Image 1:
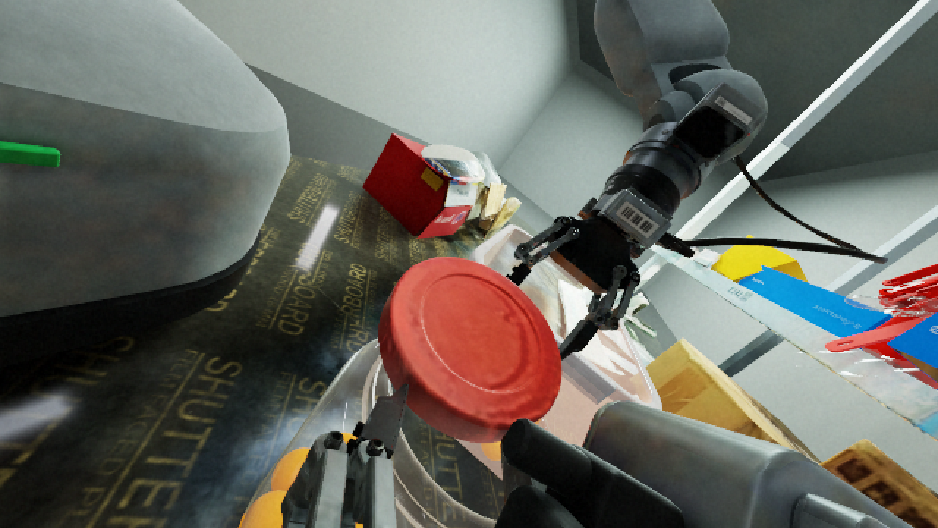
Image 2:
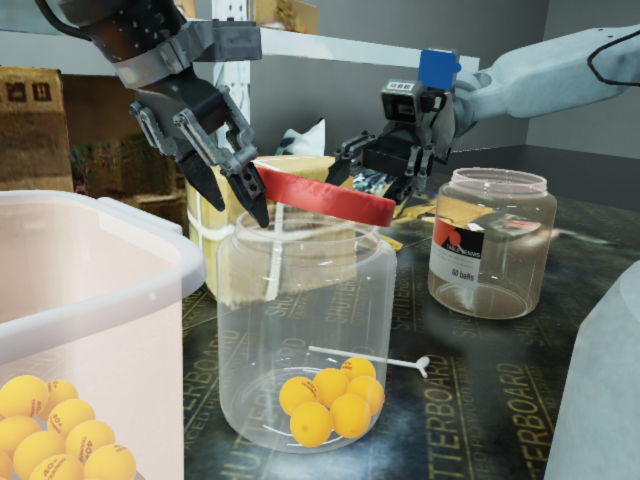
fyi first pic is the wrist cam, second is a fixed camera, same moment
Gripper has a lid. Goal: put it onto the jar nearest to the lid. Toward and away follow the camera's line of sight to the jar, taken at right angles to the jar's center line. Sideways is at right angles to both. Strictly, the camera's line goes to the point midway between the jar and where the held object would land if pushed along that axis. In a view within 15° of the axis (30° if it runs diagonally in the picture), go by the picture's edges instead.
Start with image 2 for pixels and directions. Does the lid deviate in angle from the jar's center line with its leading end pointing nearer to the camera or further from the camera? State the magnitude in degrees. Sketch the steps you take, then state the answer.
If it were straight, the lid would be seen about 76° from end-on
It's seen about 87° from end-on
Its rear end leans 87 - 76 = 11° further from the camera, so its leading end points nearer to the camera
=> 11° nearer
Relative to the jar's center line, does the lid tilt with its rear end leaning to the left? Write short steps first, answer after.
Leading end at (320, 208)
20 mm back along its center line: (325, 186)
If it were straight, that would be at (321, 186)
The difference has a component of 4.6 px to the right
At about 1.13 px/mm, that's 4.6 / 1.13 = 4.1 mm
Its rear end leans asin(4.1 / 20) = 12° that way, so its leading end points to the left
=> no
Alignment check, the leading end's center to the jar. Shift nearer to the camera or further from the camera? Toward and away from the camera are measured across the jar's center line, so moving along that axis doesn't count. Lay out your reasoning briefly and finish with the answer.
Image 2: leading end at (320, 208), jar at (308, 220)
Image 1: leading end at (468, 342), jar at (478, 404)
Let g be the gap along the axis, d the offset away from image 2's camera, and s the offset to the right in image 2
s ≈ 10.9 mm
In image 2 it looks 11.3 mm out along the axis: 0.96 g + 0.27 d = 11.3
In image 1 it looks -33.9 mm across the axis (down is positive): 0.85 d - 0.52 s = -33.9
Solving: g = 21.1 mm, d = -33.2 mm
=> further
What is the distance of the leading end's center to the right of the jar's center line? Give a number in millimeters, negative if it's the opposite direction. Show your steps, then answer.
Leading end at (320, 208), jar at (308, 220)
Gap along the axis ≈ 21.1 mm
Pushed straight on, it lands at (319, 231)
Its miss has a component of 11.6 px to the right
Scale that way ≈ 1.07 px/mm
Offset = 11.6 / 1.07 = 10.8 mm
=> 10.8
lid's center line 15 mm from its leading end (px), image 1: (479, 331)
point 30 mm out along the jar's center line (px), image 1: (506, 377)
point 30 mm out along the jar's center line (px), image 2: (309, 190)
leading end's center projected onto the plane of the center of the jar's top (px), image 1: (452, 361)
